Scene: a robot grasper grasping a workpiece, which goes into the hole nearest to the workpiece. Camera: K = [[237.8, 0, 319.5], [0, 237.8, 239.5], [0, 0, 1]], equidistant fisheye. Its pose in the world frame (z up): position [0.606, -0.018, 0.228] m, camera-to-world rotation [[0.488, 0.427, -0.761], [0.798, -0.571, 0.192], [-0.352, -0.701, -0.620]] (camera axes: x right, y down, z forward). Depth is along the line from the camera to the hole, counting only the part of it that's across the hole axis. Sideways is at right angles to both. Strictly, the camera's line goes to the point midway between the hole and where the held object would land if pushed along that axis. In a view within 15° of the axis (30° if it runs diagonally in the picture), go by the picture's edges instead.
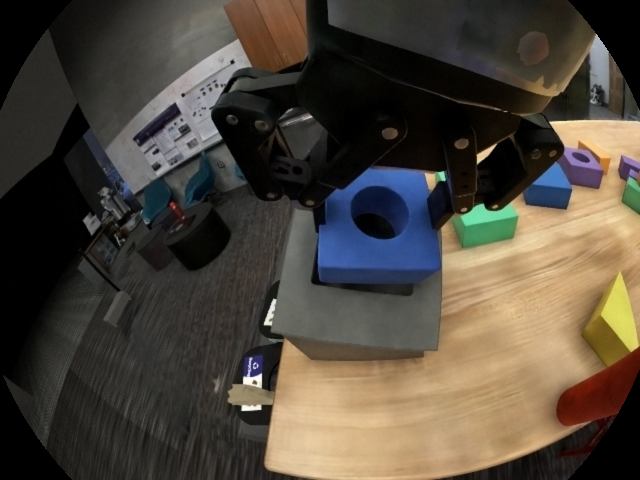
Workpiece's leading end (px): x=370, y=235
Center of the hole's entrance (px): x=367, y=241
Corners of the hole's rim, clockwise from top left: x=325, y=193, x=414, y=205, x=413, y=297, x=309, y=284
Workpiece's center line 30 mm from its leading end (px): x=377, y=217
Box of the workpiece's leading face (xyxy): [318, 192, 421, 284]
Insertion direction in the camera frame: [0.03, 0.36, 0.93]
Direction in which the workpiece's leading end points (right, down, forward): [0.03, 0.39, 0.92]
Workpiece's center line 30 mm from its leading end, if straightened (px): x=377, y=218
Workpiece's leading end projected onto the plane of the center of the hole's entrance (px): x=370, y=236
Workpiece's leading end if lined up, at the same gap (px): x=368, y=240
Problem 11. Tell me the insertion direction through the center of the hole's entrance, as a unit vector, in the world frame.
[-0.54, 0.00, -0.84]
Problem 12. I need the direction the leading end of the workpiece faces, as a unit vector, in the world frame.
[-0.52, -0.02, -0.85]
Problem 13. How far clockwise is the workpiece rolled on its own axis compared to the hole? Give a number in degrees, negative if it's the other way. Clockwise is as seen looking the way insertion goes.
-6
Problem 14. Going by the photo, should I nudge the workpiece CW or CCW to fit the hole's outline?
Nudge it 6° CW.
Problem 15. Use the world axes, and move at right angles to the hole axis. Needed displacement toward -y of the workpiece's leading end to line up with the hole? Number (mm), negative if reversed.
4
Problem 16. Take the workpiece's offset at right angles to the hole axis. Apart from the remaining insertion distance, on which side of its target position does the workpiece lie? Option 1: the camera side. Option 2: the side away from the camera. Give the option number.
2
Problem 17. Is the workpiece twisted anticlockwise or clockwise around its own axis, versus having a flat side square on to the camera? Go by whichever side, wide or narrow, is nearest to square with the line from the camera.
Anticlockwise
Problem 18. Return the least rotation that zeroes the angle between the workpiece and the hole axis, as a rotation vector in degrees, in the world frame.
[1, 1, -1]
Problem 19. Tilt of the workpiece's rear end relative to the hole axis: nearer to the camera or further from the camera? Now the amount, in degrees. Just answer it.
Further, 2°
